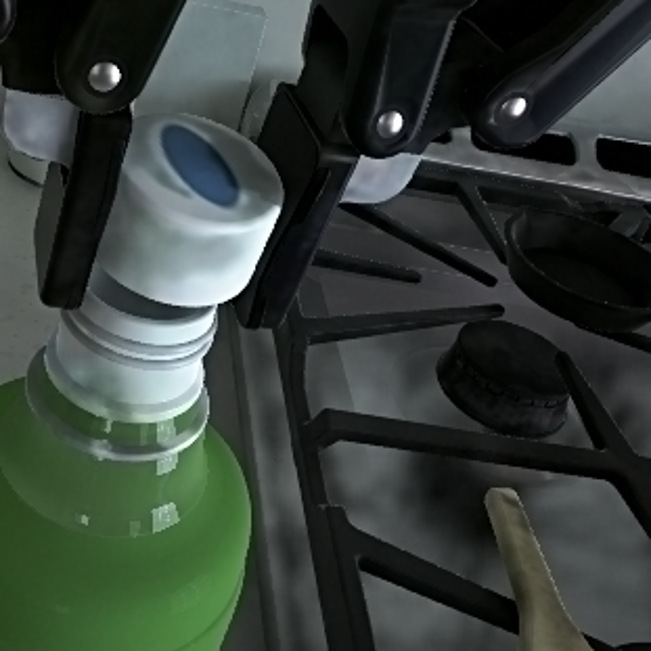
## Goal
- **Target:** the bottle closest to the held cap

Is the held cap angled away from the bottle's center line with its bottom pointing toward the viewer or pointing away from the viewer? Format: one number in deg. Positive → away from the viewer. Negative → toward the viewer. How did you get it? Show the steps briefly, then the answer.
Bottom at x=168, y=241
10 mm back along its center line: x=186, y=197
If it were straight, that would be at x=181, y=191
The difference has a component of 4.1 px toward the viewer
At about 2.89 px/mm, that's 4.1 / 2.89 = 1.4 mm
Its top leans asin(1.4 / 10) = 8° that way, so its bottom points away from the viewer
Final answer: 8

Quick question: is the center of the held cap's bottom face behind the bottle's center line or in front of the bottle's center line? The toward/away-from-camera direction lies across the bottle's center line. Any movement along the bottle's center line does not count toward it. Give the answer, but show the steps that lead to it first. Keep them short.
Bottom at x=168, y=241, bottle at x=146, y=278
Gap along the axis ≈ 6.7 mm
Pushed straight on, it lands at x=160, y=274
Its miss has a component of 7.0 px away from the viewer
Scale that way ≈ 3.22 px/mm
Offset = 7.0 / 3.22 = 2.2 mm
Final answer: behind

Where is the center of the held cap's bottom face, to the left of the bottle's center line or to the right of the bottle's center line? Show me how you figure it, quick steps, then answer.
Bottom at x=168, y=241, bottle at x=146, y=278
Gap along the axis ≈ 6.7 mm
Pushed straight on, it lands at x=160, y=274
Its miss has a component of 13.0 px to the right
Scale that way ≈ 5.84 px/mm
Offset = 13.0 / 5.84 = 2.2 mm
Final answer: right

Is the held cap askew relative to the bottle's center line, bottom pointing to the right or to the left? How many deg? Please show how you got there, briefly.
Bottom at x=168, y=241
10 mm back along its center line: x=186, y=197
If it were straight, that would be at x=181, y=191
The difference has a component of 6.3 px to the right
At about 6.13 px/mm, that's 6.3 / 6.13 = 1.0 mm
Its top leans asin(1.0 / 10) = 6° that way, so its bottom points to the left
Final answer: 6 deg left

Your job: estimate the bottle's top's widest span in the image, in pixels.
152

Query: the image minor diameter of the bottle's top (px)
84

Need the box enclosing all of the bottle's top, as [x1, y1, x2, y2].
[70, 236, 218, 325]

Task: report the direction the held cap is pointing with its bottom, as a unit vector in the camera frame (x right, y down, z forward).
[-0.28, 0.75, 0.60]
